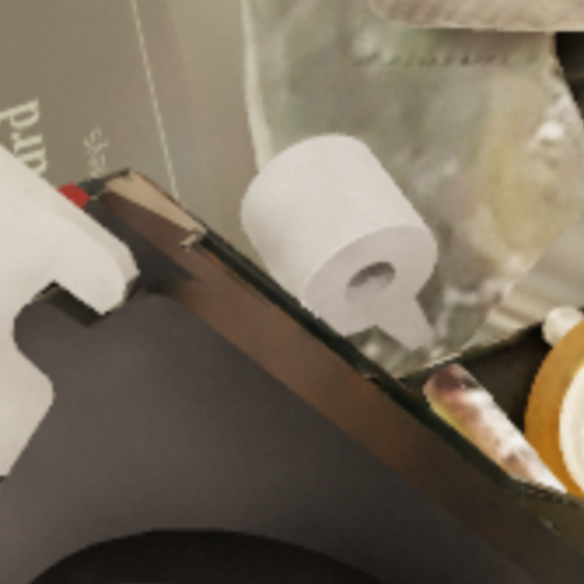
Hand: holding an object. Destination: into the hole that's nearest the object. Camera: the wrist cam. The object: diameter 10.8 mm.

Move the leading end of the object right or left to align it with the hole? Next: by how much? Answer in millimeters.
left, 1.1 mm
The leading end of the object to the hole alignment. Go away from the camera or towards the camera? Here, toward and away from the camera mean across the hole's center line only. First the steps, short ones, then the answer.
Leading end at [442, 380], hole at [369, 282]
Gap along the axis ≈ 24.2 mm
Pushed straight in, it lands at [384, 295]
Its miss has a component of 18.8 px away from the camera
Scale that way ≈ 2.55 px/mm
Offset = 18.8 / 2.55 = 7.4 mm
Final answer: towards
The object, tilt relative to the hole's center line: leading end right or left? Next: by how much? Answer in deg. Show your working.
Leading end at [442, 380]
20 mm back along its center line: [499, 452]
If it were straight, that would be at [494, 457]
The difference has a component of 6.9 px right
At about 5.17 px/mm, that's 6.9 / 5.17 = 1.3 mm
Its rear end leans asin(1.3 / 20) = 4° that way, so its leading end points left
Final answer: left, 4 degrees
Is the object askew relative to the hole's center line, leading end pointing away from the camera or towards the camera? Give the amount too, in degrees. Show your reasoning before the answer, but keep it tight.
Leading end at [442, 380]
20 mm back along its center line: [499, 452]
If it were straight, that would be at [494, 457]
The difference has a component of 0.4 px towards the camera
At about 1.88 px/mm, that's 0.4 / 1.88 = 0.2 mm
Its rear end leans asin(0.2 / 20) = 1° that way, so its leading end points away from the camera
Final answer: away, 1 degree
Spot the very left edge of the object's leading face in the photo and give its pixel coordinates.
[423, 394]
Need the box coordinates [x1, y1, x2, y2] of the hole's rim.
[344, 262, 394, 303]
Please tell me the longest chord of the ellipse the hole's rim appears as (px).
58 px
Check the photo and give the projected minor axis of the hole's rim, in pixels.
31 px
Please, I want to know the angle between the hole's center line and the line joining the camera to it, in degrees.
57 degrees
